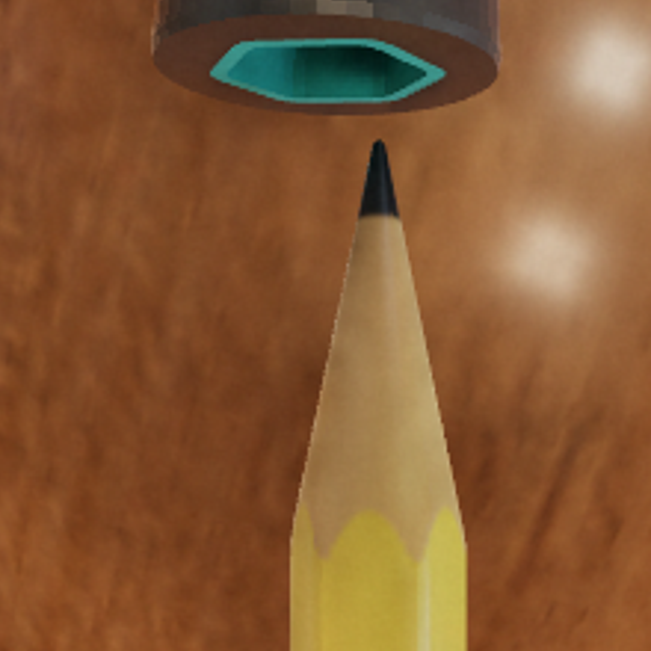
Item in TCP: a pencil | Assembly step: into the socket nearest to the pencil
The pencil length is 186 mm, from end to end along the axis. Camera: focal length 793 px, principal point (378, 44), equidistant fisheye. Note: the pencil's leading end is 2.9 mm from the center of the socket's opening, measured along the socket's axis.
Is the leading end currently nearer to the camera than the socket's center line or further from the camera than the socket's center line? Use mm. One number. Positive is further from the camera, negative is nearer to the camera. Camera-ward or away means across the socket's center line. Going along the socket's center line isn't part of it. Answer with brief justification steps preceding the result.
Leading end at (379, 138), socket at (325, 75)
Gap along the axis ≈ 2.9 mm
Pushed straight in, it lands at (380, 84)
Its miss has a component of 7.9 px further from the camera
Scale that way ≈ 5.48 px/mm
Offset = 7.9 / 5.48 = 1.4 mm
Answer: 1.4
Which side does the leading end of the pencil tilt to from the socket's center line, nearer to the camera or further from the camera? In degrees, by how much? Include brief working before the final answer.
If it were straight, the pencil would be seen about 78° from end-on
It's seen about 68° from end-on
Its rear end leans 78 - 68 = 10° nearer to the camera, so its leading end points further from the camera
Answer: Further, 10°
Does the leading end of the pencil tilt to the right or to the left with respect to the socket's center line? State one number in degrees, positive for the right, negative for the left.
-1
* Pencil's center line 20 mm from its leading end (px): (376, 548)
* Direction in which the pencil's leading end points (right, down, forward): [0.00, -0.88, 0.48]
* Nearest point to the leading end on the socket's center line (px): (322, 131)
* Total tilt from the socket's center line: 10°
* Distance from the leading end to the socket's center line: 3.1 mm
